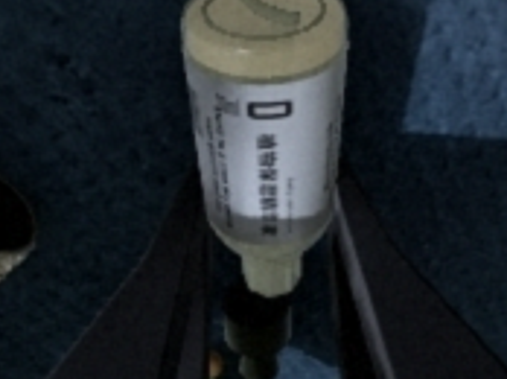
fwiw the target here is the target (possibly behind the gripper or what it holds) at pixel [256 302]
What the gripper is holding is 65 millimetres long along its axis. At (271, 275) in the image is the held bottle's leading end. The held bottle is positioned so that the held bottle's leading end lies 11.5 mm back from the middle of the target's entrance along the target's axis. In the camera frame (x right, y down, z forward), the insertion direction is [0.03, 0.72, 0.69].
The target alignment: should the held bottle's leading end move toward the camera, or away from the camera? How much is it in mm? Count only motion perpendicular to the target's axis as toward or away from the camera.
away, 2.5 mm
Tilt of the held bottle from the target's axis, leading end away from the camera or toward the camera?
away
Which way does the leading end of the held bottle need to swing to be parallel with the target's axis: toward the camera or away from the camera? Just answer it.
toward
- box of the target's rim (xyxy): [226, 283, 285, 324]
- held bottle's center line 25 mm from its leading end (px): (269, 196)
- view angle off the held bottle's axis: 41 degrees
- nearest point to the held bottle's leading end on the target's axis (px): (253, 269)
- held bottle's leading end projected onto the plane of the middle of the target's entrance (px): (273, 308)
